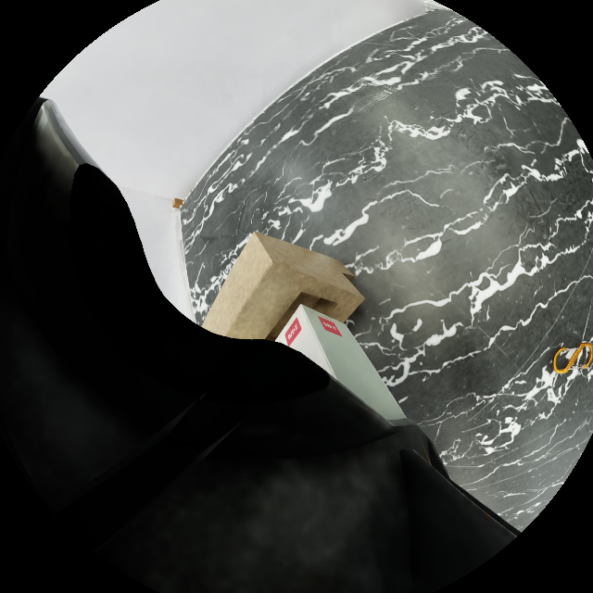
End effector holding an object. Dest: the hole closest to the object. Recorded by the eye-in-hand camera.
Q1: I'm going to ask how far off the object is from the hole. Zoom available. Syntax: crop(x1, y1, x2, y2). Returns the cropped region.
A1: crop(190, 260, 350, 420)
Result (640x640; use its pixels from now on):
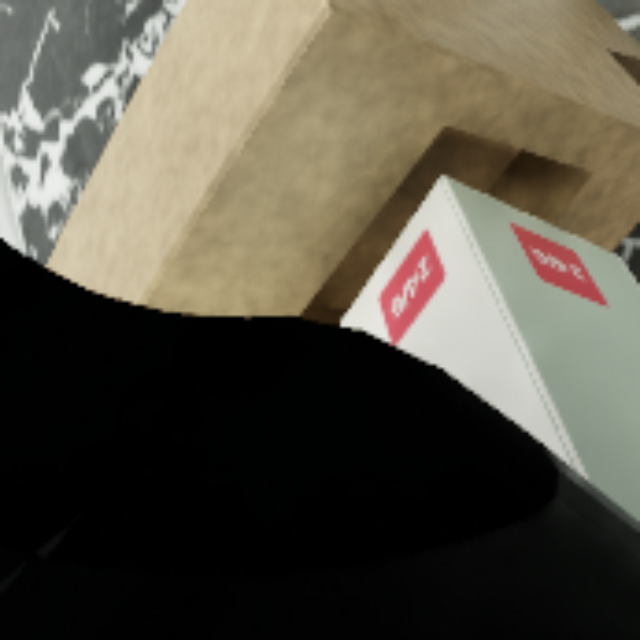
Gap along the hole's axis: 13.9 mm
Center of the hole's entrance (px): (428, 270)
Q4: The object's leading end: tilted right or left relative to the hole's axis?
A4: Right
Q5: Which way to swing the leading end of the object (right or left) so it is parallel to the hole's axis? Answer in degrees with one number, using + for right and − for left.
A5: -5
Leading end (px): (440, 347)
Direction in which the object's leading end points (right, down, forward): [-0.22, -0.46, 0.86]
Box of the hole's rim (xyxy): [262, 124, 594, 375]
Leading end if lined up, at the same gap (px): (464, 335)
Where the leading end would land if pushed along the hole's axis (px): (405, 281)
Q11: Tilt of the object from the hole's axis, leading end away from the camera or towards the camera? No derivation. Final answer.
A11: Away
